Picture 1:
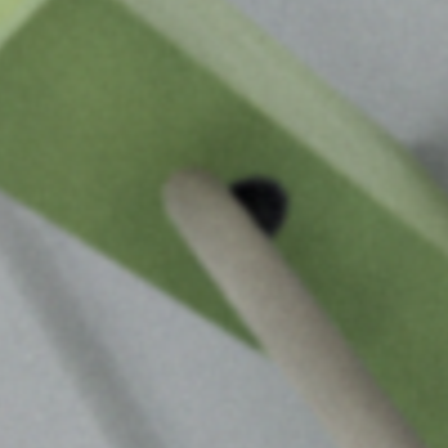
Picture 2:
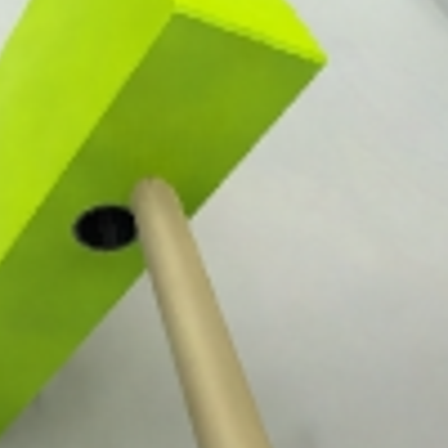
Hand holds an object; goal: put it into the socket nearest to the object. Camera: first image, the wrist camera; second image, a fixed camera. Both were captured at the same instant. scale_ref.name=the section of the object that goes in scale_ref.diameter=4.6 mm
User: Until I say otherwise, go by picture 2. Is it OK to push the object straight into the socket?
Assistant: Not yet. Swing the object's rear end 3° away from the camera, pivoting on its leading end. Move the object 5 mm left and 6 mm away from the camera. Then guide it straight in.
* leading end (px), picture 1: x=185, y=185
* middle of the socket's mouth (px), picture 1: x=243, y=217
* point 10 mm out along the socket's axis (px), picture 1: x=317, y=306
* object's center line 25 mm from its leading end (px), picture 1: x=364, y=424
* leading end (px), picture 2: x=150, y=189
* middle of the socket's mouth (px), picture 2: x=107, y=228
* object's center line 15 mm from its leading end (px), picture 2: x=193, y=323
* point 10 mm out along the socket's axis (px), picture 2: x=127, y=313
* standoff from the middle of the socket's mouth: 2 mm
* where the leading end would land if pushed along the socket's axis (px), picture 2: x=146, y=177
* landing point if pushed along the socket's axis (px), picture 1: x=174, y=171

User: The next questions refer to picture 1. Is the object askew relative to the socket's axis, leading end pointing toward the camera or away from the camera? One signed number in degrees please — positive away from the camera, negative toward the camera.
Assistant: 2

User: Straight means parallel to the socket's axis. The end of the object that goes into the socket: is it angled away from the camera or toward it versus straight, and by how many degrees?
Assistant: Away from the camera, 2°
